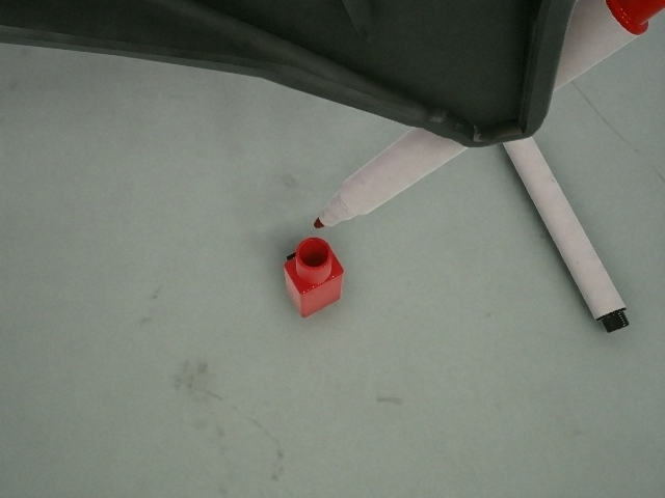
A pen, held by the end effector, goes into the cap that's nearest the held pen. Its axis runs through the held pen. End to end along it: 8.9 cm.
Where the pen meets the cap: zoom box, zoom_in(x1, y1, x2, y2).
zoom_in(240, 130, 390, 280)
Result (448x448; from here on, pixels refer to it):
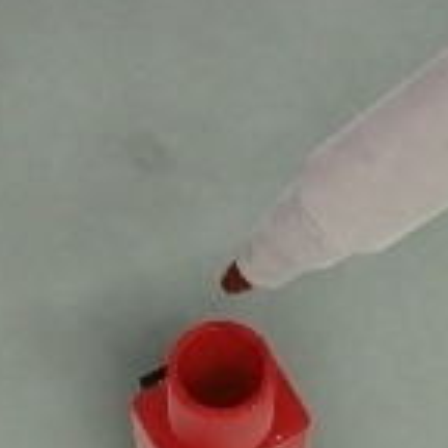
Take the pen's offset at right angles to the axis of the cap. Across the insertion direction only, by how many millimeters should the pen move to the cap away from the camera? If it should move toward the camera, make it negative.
-6.1 mm
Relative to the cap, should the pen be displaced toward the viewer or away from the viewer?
Toward the viewer
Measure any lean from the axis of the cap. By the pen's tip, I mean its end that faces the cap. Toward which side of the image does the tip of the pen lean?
Left
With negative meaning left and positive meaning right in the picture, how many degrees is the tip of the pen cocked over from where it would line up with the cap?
-30°
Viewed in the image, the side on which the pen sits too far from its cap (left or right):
Right
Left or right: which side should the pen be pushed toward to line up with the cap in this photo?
left
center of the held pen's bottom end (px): (228, 285)
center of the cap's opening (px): (220, 368)
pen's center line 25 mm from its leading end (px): (401, 162)
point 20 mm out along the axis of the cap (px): (220, 267)
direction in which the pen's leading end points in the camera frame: [-0.53, 0.33, 0.78]
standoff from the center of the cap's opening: 3.6 mm
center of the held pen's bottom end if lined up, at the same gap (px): (220, 352)
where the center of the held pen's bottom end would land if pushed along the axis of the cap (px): (228, 303)
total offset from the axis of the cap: 6.2 mm
